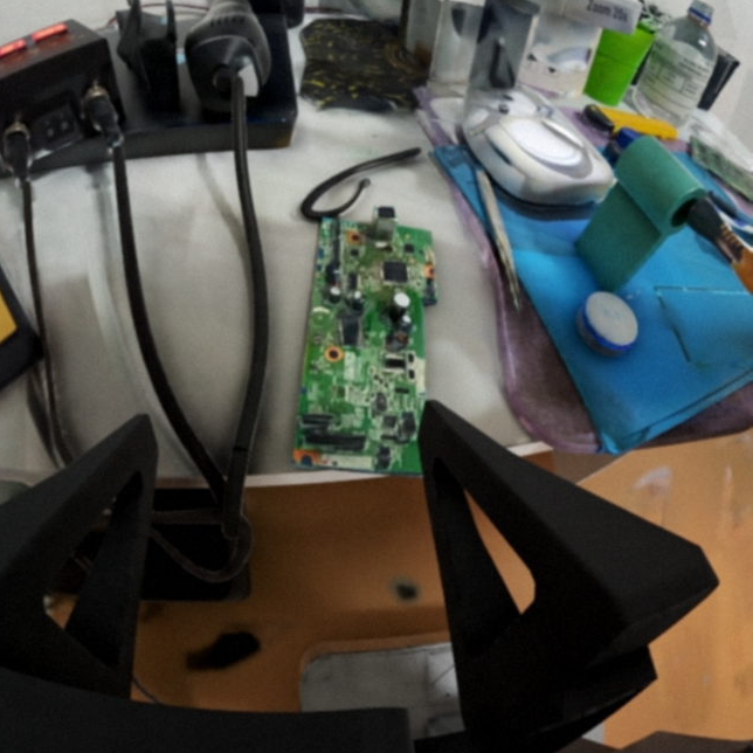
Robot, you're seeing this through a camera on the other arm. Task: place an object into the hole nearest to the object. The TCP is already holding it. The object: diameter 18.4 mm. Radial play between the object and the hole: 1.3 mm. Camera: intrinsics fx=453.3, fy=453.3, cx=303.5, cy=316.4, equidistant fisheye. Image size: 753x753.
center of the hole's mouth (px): (684, 212)
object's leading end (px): (695, 209)
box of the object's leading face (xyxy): [684, 196, 705, 222]
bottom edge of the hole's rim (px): (671, 226)
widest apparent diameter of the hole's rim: 38 px
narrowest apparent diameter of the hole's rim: 15 px
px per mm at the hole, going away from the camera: 0.7
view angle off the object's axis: 68°
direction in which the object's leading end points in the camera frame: [-0.23, -0.75, 0.62]
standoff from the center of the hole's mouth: 4.6 mm
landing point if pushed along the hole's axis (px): (689, 202)

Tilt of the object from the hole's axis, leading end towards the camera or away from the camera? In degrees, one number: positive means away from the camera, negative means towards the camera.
1

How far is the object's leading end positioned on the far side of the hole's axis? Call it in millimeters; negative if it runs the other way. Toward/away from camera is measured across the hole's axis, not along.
-5.0

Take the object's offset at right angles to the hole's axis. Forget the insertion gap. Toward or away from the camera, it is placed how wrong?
Too much toward the camera

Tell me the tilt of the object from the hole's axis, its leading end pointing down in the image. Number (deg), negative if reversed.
5

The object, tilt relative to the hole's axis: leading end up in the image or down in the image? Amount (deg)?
down, 5°
